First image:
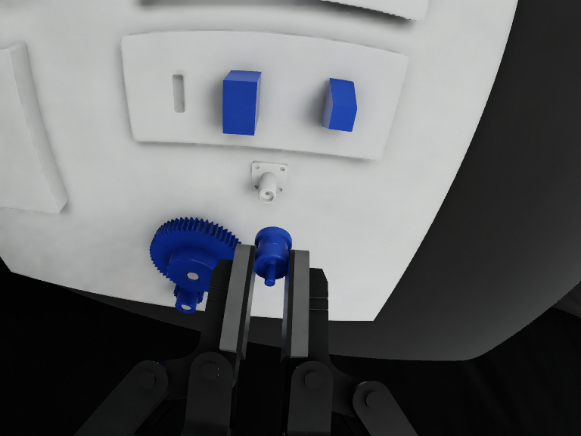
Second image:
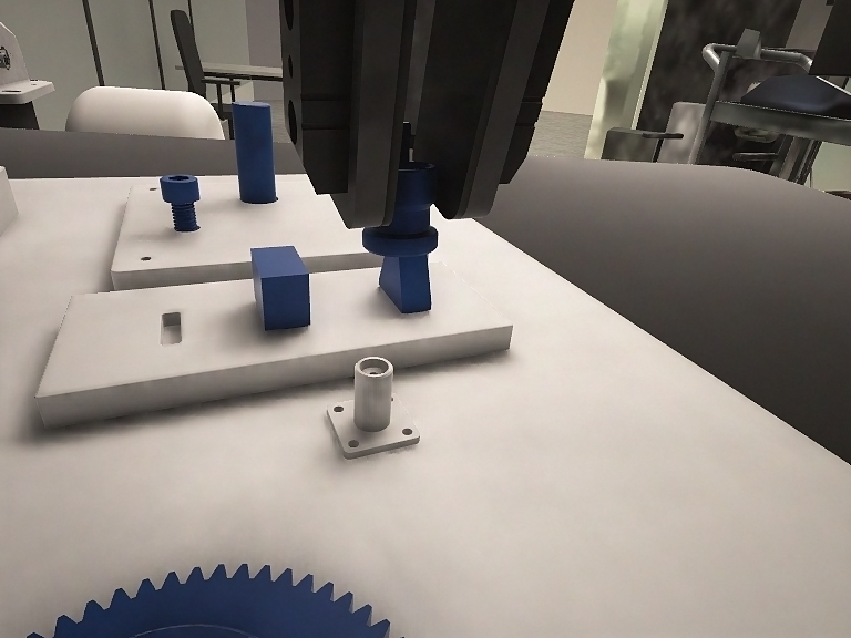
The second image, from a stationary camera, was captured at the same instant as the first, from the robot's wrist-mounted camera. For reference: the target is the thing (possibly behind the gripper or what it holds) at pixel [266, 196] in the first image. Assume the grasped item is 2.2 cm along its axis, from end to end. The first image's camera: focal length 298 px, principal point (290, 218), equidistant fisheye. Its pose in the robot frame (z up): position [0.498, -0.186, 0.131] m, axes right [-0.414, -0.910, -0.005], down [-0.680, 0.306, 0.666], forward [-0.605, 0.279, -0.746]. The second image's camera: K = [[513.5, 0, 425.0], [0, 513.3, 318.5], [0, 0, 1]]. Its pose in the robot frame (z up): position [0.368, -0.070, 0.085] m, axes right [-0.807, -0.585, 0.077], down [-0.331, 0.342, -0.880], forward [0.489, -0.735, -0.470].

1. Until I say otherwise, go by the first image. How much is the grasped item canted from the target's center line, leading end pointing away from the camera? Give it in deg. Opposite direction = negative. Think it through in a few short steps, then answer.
Leading end at (273, 240)
20 mm back along its center line: (270, 278)
If it were straight, that would be at (271, 281)
The difference has a component of 2.8 px toward the camera
At about 1.7 px/mm, that's 2.8 / 1.7 = 1.6 mm
Its tail end leans asin(1.6 / 20) = 5° that way, so its leading end points away from the camera
Final answer: 5

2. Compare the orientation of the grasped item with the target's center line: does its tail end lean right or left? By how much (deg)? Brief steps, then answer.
Leading end at (273, 240)
20 mm back along its center line: (270, 278)
If it were straight, that would be at (271, 281)
The difference has a component of 1.4 px left
At about 2.9 px/mm, that's 1.4 / 2.9 = 0.5 mm
Its tail end leans asin(0.5 / 20) = 1° that way, so its leading end points right
Final answer: Left, 1°

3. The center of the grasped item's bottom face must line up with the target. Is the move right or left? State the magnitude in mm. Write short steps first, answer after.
Leading end at (273, 240), target at (266, 196)
Gap along the axis ≈ 26.9 mm
Pushed straight on, it lands at (276, 197)
Its miss has a component of 9.7 px right
Scale that way ≈ 2.18 px/mm
Offset = 9.7 / 2.18 = 4.4 mm
Final answer: Left, 4.4 mm
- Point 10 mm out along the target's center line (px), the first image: (265, 210)
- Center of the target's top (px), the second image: (373, 366)
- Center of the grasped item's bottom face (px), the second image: (400, 246)
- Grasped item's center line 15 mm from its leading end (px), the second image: (400, 166)
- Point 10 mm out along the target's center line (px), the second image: (375, 325)
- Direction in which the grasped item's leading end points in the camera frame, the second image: [-0.02, 0.91, 0.41]
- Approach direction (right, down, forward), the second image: [-0.08, 0.88, 0.47]
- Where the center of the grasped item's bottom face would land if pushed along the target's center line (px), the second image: (393, 363)
